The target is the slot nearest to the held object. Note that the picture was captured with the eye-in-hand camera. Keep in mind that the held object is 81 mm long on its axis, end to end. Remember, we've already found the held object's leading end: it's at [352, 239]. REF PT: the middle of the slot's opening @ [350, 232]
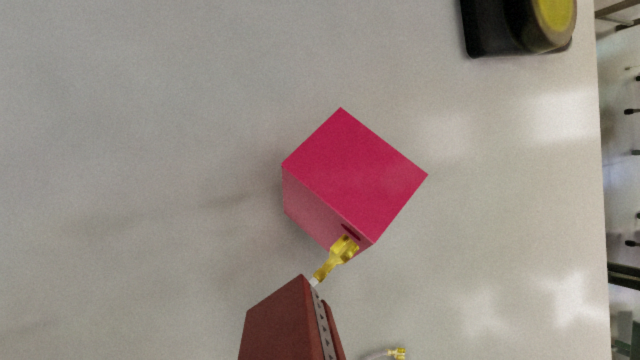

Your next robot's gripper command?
Swing the held object's tail end 9° away from the camera, pivoting on its leading end. Move the held object 2.0 mm left. Then guide it straight in.
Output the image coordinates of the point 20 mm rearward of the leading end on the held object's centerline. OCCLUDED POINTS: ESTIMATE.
[314, 285]
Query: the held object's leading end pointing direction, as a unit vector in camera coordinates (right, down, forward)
[0.64, -0.60, 0.48]
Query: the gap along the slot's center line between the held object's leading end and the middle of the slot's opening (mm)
1.7 mm
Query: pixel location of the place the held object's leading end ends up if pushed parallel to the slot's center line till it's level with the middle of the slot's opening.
[355, 236]
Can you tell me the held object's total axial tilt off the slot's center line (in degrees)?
9°
